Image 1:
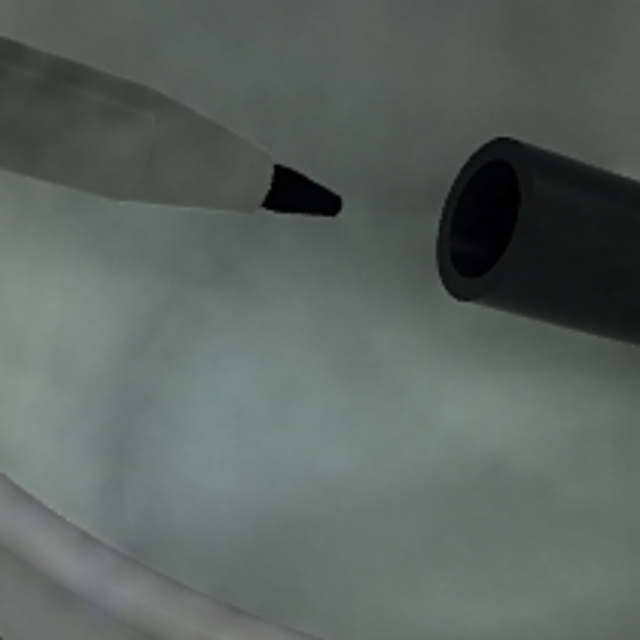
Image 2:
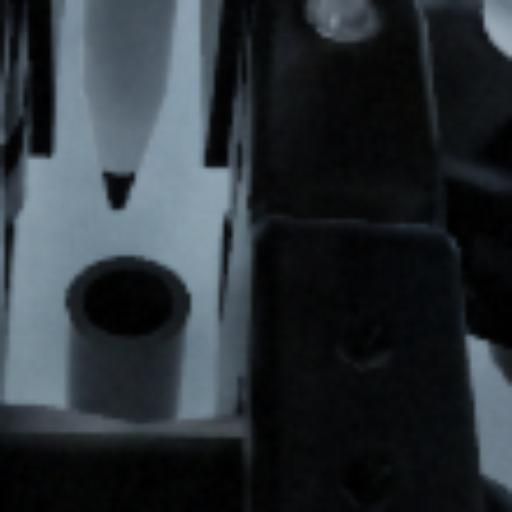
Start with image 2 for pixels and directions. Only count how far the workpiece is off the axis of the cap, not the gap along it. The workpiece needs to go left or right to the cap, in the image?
Right

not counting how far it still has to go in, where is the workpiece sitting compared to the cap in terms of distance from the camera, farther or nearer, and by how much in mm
farther, 1.6 mm
